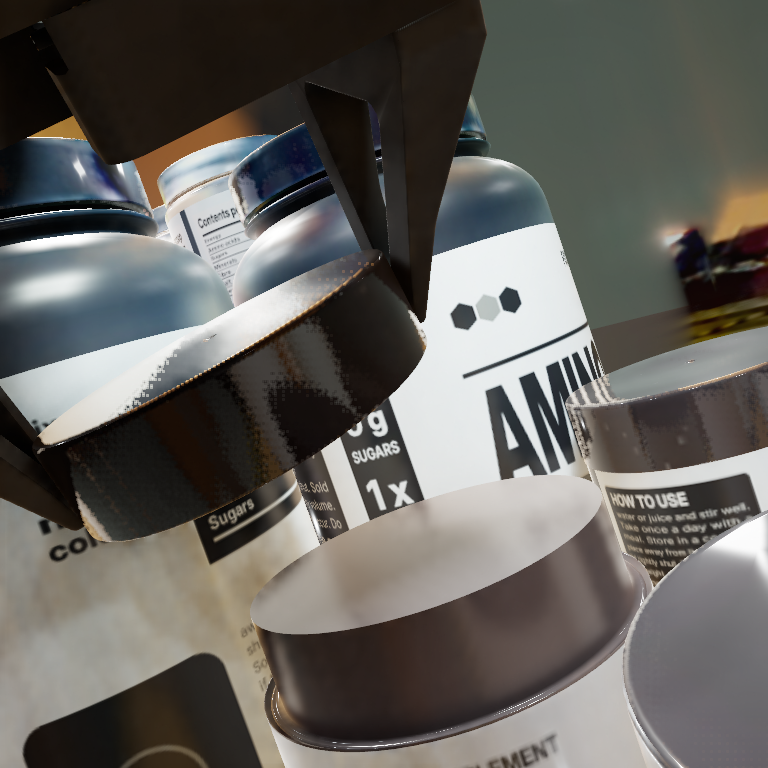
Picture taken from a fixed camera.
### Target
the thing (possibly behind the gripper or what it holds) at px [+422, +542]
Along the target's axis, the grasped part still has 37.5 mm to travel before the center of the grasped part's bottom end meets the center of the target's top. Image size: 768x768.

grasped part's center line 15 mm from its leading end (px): [229, 372]
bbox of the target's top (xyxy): [249, 475, 598, 634]
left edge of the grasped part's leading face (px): [94, 516]
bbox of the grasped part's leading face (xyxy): [91, 330, 428, 542]
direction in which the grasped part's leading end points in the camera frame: [0.46, 0.85, 0.26]
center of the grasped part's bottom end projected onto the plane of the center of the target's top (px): [311, 564]
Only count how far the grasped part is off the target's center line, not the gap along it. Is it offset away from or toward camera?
Away
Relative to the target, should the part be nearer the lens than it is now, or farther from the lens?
Nearer
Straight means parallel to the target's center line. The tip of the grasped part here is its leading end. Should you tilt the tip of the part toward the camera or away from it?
toward
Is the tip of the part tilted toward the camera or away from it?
away
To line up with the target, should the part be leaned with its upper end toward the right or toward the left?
Its upper end should be leaned toward the right.
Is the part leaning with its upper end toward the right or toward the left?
Its upper end is leaning toward the left.
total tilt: 15 degrees
